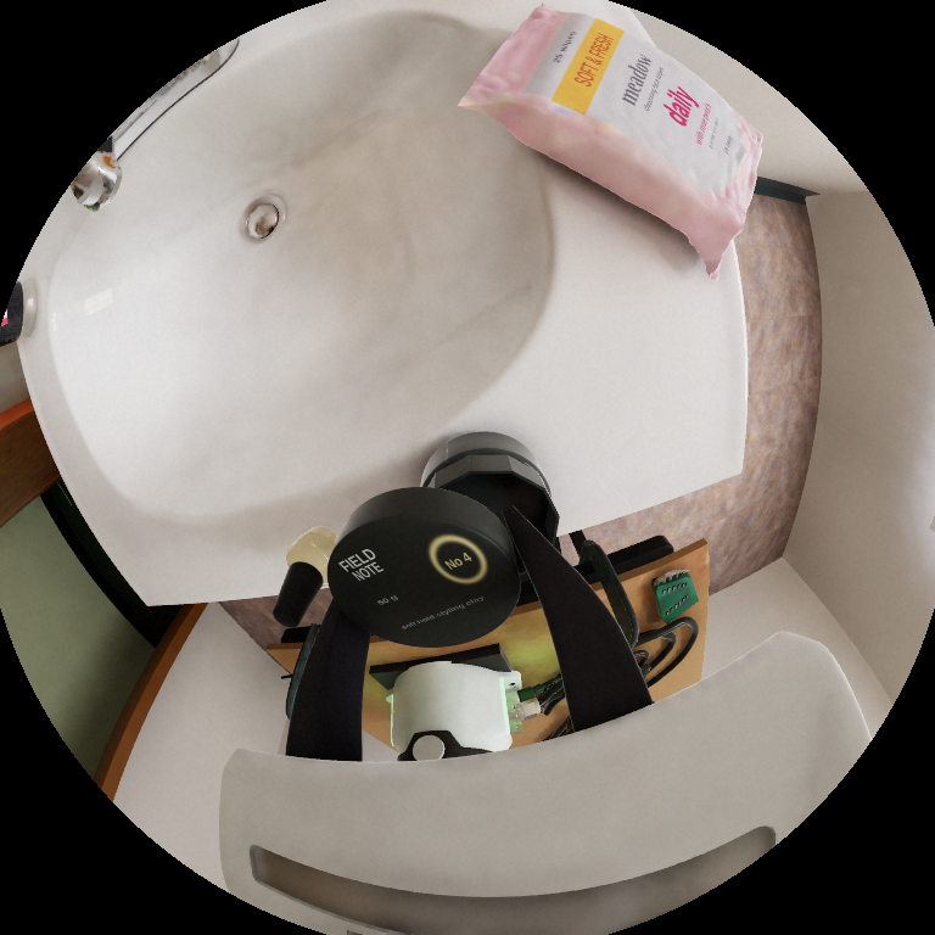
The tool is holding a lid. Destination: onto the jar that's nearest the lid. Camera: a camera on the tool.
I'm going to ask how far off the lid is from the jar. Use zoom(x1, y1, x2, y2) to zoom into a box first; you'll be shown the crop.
zoom(240, 290, 630, 680)
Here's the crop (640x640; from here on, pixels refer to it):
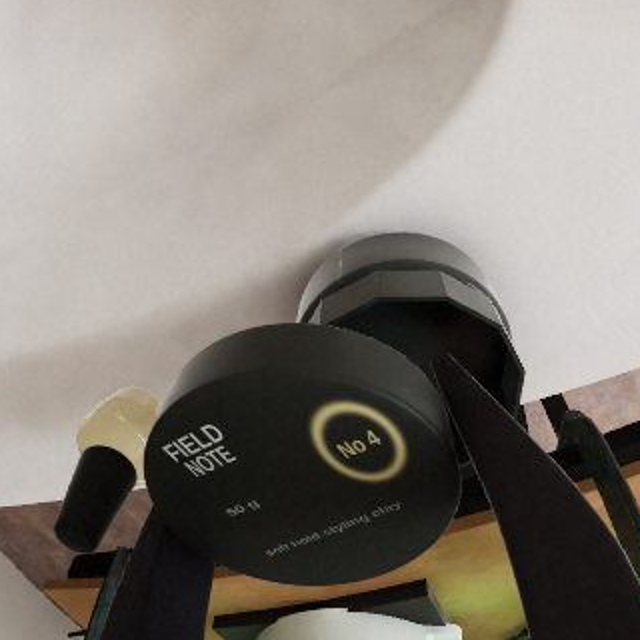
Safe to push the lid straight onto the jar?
No. Move the lid 27 mm to the right and 1 mm toward the viewer. Then slide it straight on.
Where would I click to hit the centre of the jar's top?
(407, 401)
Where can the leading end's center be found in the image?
(305, 445)
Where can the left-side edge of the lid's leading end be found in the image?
(167, 440)
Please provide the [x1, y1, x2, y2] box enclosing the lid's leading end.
[164, 320, 450, 533]
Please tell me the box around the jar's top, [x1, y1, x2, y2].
[289, 295, 523, 481]
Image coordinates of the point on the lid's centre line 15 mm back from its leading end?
(300, 488)
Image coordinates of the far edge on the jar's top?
(403, 482)
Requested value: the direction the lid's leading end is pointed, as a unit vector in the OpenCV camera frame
[-0.03, -0.45, 0.89]
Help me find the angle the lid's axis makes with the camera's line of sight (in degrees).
43 deg
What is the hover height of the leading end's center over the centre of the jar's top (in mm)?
17 mm
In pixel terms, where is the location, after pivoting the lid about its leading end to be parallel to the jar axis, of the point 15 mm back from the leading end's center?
(300, 488)
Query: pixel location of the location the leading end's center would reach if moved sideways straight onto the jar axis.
(413, 441)
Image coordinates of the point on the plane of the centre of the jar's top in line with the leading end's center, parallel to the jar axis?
(309, 405)
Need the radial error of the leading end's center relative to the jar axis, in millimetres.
27 mm
